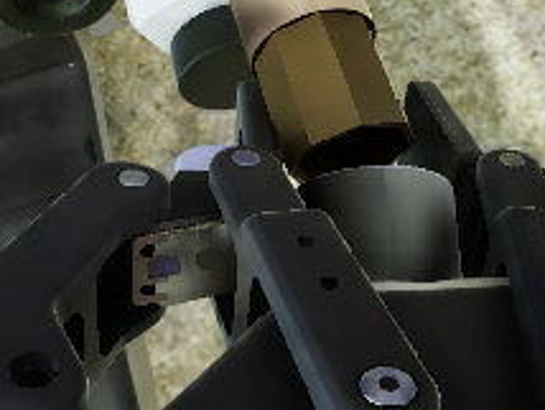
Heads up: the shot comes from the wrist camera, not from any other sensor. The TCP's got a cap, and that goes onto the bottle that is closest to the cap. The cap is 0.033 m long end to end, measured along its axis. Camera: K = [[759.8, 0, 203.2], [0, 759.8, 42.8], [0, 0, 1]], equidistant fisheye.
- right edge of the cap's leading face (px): (452, 183)
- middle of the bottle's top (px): (353, 157)
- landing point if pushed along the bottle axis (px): (356, 157)
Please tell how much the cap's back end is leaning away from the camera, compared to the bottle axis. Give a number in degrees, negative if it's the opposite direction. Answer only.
1
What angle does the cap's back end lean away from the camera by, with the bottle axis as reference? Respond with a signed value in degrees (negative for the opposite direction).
1
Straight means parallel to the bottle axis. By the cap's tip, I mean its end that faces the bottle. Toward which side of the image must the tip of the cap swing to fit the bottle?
Left
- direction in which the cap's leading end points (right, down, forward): [0.02, -0.86, 0.52]
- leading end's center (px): (369, 193)
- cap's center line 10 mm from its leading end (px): (372, 245)
